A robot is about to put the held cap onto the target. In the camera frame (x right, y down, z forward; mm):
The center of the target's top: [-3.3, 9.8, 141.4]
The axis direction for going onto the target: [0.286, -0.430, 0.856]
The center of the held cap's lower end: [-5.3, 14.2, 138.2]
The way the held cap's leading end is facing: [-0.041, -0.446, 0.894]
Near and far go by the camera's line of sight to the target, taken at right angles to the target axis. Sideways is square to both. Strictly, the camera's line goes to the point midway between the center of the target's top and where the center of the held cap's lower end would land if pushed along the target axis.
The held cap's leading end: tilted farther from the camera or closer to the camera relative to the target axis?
Farther
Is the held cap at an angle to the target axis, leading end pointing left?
Yes
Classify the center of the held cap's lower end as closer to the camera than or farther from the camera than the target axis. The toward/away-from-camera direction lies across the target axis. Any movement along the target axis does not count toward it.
Farther
